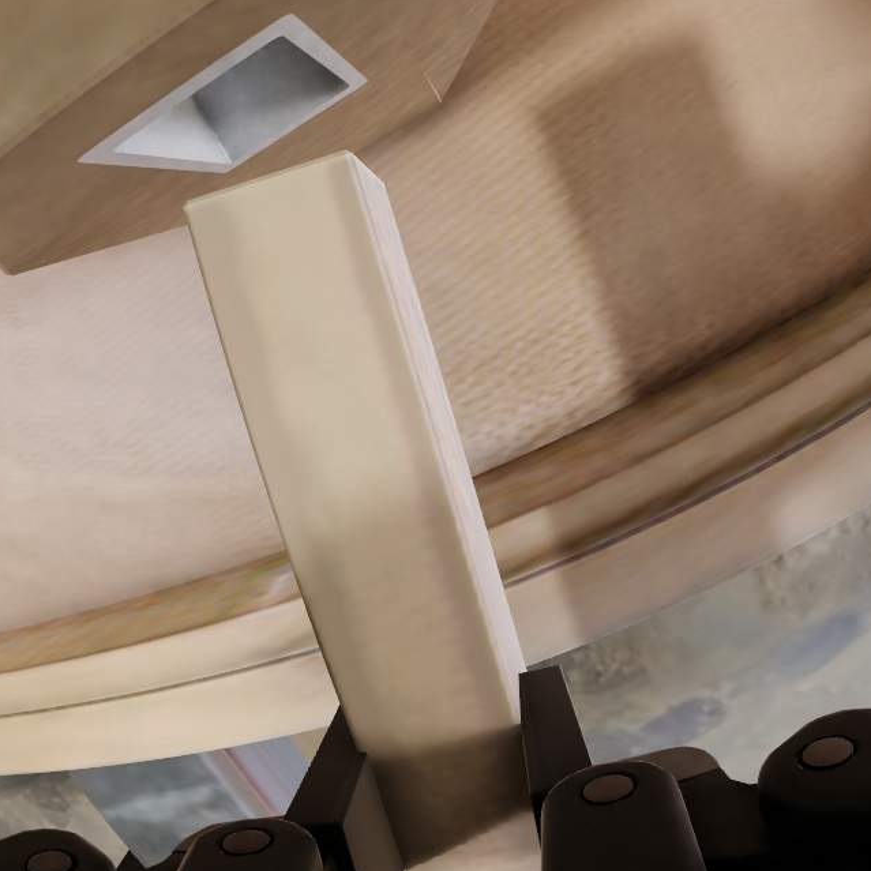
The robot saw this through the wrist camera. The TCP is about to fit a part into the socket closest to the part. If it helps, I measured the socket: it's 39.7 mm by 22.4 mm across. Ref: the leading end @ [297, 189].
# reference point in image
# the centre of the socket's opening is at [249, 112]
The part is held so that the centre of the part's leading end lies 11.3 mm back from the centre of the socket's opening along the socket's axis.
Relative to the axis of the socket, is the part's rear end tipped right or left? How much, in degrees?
Left, 14 degrees
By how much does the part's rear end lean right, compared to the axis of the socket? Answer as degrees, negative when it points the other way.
-14
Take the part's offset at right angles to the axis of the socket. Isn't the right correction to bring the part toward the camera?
Yes
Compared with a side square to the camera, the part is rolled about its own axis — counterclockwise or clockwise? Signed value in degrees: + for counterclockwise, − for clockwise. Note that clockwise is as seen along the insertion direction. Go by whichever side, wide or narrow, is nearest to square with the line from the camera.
10
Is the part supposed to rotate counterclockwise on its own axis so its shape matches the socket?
Yes
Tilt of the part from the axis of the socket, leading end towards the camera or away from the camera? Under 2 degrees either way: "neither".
neither
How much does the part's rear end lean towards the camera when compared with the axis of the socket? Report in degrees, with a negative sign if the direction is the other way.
1
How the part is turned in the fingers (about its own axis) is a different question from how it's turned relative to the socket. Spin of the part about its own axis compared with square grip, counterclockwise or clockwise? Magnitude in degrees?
Counterclockwise, 1 degree
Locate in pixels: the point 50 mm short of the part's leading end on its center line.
[405, 549]
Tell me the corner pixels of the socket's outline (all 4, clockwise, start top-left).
[110, 151], [281, 34], [351, 85], [229, 164]
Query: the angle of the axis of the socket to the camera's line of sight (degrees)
76 degrees
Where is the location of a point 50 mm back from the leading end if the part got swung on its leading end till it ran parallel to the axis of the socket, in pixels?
[490, 511]
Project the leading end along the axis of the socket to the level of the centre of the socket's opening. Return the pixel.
[254, 117]
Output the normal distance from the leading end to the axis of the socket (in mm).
3.5 mm
